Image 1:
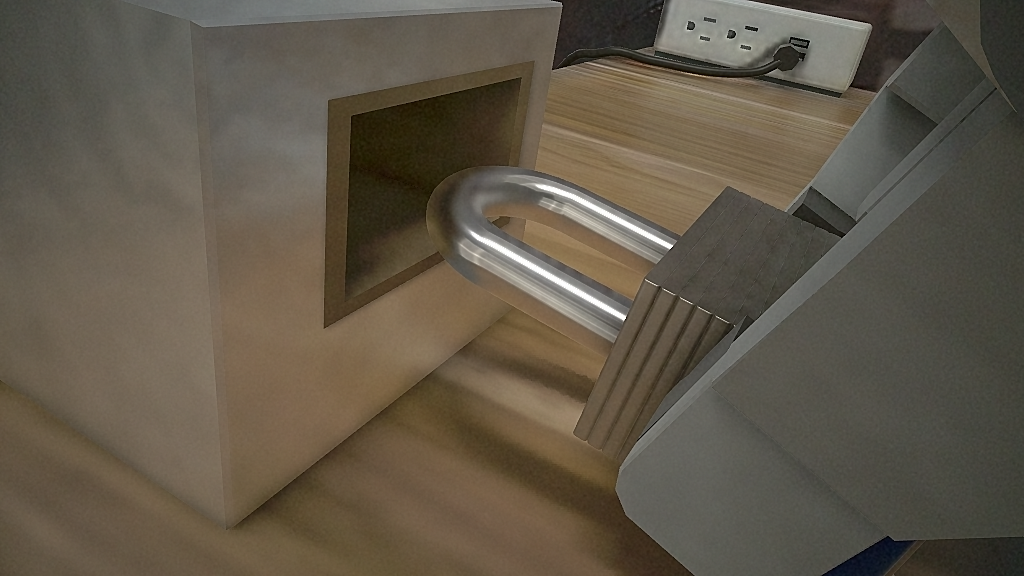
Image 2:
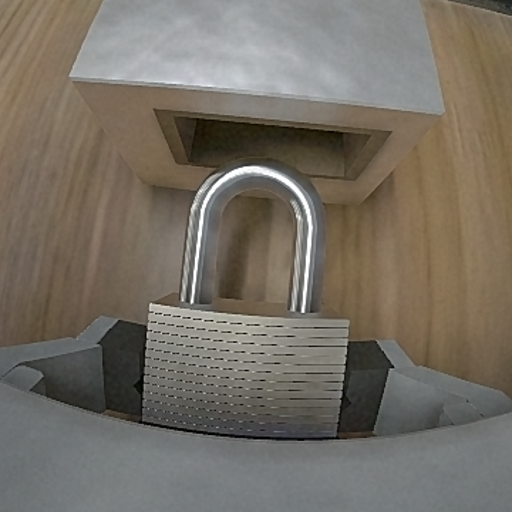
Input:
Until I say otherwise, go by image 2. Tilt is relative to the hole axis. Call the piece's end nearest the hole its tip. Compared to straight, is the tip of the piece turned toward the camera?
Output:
Yes
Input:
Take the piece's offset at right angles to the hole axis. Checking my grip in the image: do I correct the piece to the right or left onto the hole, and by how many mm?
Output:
Right, 1.6 mm
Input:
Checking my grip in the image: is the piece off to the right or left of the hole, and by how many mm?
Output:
Left, 1.6 mm
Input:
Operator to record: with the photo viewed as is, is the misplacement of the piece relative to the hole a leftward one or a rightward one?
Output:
Leftward
